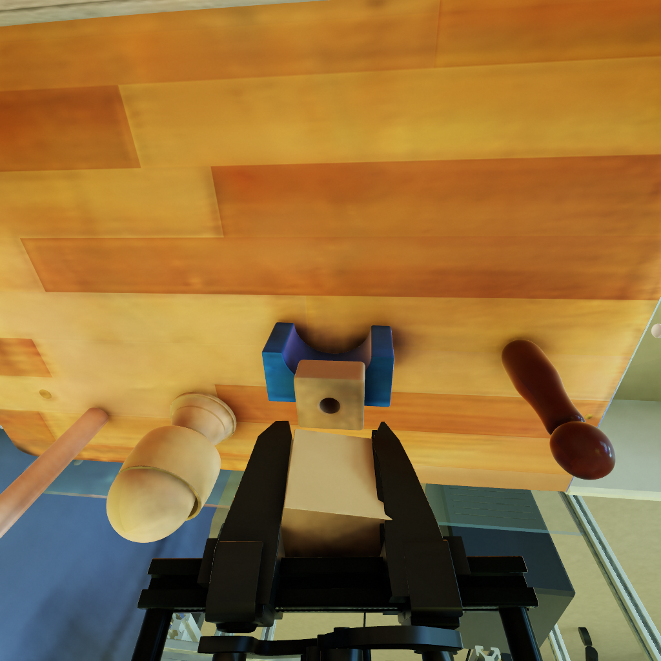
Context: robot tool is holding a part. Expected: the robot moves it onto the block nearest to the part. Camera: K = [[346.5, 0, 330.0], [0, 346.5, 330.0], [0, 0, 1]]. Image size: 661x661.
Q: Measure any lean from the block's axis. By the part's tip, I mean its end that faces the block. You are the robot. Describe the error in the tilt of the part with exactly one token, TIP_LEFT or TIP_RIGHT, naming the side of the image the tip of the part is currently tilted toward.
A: TIP_LEFT
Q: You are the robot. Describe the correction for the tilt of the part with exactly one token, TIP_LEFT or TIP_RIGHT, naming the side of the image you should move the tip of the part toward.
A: TIP_RIGHT
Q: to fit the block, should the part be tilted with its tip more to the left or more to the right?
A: right
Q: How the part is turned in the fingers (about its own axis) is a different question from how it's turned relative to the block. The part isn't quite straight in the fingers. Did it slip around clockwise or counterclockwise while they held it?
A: It slipped around clockwise, 11 degrees.
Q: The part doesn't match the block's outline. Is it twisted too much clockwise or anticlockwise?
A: clockwise
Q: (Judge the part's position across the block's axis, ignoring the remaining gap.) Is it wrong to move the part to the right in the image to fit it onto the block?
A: Yes
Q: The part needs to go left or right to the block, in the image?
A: Left
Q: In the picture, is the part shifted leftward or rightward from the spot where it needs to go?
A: It's shifted rightward.
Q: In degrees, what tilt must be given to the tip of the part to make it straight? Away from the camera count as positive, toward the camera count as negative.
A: -3°
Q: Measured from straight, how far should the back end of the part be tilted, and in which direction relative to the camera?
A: 3°, away from the camera
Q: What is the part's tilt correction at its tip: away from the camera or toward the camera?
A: The tip needs 3° toward the camera.
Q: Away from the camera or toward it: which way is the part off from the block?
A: toward
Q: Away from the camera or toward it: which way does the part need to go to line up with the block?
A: away
